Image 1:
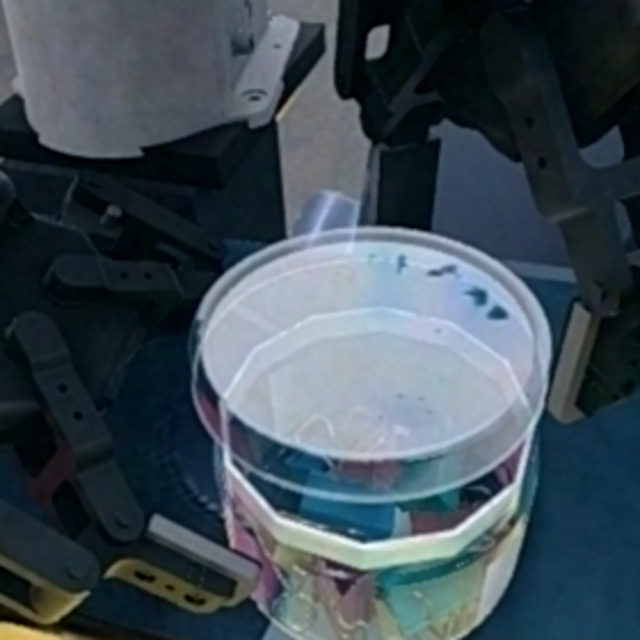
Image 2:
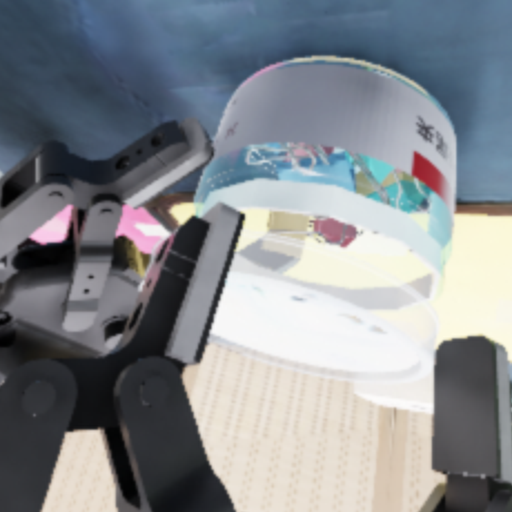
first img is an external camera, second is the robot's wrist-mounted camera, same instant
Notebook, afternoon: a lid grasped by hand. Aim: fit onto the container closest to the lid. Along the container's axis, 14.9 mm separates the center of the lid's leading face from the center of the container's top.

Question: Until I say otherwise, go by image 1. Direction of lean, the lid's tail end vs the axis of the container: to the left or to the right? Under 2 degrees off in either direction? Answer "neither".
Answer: neither

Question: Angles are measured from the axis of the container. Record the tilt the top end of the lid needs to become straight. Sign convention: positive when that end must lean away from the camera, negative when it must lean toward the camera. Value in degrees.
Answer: -2°

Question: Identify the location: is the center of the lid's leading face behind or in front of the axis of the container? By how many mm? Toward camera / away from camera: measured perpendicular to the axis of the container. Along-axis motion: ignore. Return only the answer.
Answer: behind, 7 mm

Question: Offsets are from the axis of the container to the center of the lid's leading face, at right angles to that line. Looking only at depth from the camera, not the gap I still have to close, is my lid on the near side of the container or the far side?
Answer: It's on the far side.

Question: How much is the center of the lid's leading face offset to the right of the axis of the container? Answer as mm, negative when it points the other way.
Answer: -3
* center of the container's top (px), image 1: (375, 410)
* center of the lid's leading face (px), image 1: (365, 359)
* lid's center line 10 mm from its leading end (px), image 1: (365, 334)
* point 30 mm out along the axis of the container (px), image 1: (376, 338)
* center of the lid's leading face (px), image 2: (287, 299)
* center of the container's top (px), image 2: (310, 268)
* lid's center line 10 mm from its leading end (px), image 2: (281, 326)
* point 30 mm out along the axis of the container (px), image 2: (294, 348)
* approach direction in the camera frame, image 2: [0.23, -0.84, 0.50]
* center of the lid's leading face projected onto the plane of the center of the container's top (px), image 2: (295, 261)
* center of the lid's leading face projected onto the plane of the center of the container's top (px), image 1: (365, 393)

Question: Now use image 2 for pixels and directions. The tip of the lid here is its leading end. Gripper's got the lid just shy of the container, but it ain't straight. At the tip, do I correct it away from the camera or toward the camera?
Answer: Toward
